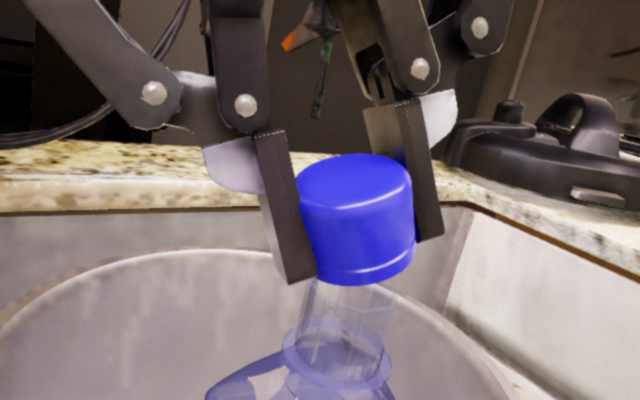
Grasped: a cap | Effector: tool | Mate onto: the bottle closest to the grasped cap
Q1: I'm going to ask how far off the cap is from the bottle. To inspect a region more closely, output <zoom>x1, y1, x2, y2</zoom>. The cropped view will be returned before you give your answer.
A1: <zoom>250, 110, 490, 350</zoom>
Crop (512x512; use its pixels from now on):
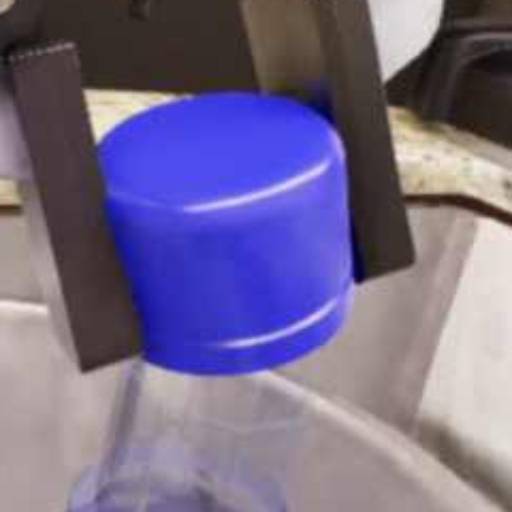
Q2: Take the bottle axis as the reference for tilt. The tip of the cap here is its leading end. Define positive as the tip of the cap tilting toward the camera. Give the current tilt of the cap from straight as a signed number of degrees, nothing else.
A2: -16
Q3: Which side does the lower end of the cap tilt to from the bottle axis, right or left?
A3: right
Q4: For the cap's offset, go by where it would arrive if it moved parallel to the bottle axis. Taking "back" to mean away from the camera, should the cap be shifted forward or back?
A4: forward
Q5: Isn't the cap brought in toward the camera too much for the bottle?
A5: No
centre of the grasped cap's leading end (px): (227, 295)
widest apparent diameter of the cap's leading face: 248 px
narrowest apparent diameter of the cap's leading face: 143 px
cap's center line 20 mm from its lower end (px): (212, 157)
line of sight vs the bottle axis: 64°
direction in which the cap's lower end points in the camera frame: [0.13, 0.87, 0.48]
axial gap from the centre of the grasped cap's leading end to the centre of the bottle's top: 10.8 mm
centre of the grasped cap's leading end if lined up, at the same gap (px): (239, 302)
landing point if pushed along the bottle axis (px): (209, 370)
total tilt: 23°
